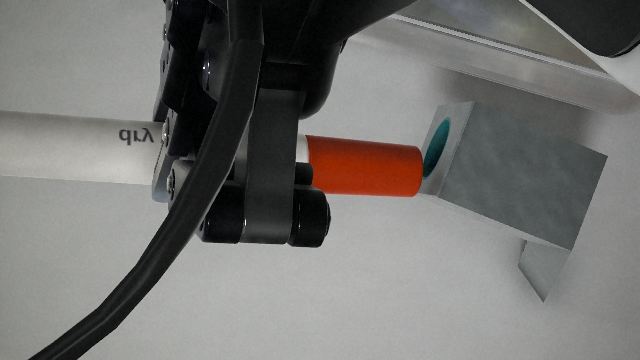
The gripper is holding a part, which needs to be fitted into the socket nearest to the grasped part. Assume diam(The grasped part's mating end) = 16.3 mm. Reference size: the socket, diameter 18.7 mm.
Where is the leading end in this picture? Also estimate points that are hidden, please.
[414, 171]
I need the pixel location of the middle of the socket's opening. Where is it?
[435, 148]
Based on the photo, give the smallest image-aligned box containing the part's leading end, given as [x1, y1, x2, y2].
[405, 145, 424, 197]
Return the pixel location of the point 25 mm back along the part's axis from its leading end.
[334, 165]
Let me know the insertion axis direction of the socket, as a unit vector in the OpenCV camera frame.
[0.92, 0.36, 0.16]
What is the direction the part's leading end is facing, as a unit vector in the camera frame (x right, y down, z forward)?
[0.96, 0.06, 0.28]
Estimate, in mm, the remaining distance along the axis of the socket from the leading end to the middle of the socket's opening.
5.3 mm
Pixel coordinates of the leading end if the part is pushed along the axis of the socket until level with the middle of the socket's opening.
[431, 178]
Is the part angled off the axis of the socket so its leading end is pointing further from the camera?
yes
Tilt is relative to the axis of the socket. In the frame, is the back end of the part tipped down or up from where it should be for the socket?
down
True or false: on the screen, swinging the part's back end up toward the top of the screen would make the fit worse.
False
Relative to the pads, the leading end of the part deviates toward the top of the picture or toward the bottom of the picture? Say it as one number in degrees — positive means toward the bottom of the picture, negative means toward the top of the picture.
0
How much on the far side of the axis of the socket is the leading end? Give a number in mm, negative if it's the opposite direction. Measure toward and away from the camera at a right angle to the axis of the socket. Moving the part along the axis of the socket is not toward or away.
-8.9
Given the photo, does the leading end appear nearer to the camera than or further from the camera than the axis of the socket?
nearer
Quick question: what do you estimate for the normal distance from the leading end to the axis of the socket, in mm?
12.5 mm
